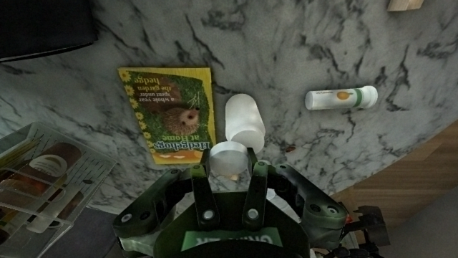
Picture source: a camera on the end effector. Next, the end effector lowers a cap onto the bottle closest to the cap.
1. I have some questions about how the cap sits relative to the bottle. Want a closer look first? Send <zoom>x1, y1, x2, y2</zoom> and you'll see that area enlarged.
<zoom>160, 80, 290, 210</zoom>
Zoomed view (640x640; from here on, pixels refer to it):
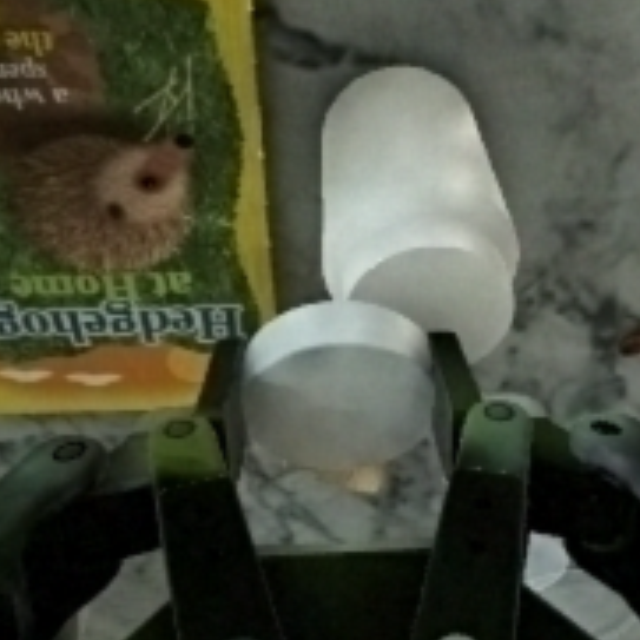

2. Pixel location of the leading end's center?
[338, 369]

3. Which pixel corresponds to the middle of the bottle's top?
[429, 314]

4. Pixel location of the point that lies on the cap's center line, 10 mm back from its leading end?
[340, 402]

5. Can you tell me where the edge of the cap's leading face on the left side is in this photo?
[243, 378]

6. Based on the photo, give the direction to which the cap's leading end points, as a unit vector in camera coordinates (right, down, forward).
[-0.03, -0.63, 0.77]

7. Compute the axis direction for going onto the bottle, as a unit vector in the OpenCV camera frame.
[-0.02, -0.58, 0.82]

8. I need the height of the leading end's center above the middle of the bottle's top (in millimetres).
5.0 mm

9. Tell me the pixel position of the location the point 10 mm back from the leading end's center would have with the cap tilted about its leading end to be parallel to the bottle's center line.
[339, 400]

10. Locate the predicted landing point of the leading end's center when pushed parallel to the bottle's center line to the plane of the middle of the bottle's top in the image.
[338, 355]

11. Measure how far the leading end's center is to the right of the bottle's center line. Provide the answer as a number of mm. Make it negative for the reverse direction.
-23.1

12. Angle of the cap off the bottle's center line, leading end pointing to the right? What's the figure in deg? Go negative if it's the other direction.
0

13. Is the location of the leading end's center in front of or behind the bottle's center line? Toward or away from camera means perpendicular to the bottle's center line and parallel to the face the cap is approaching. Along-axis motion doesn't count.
behind

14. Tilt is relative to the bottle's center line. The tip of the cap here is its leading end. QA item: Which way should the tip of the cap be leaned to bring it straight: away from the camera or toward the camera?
The tip should be leaned 4° away from the camera.
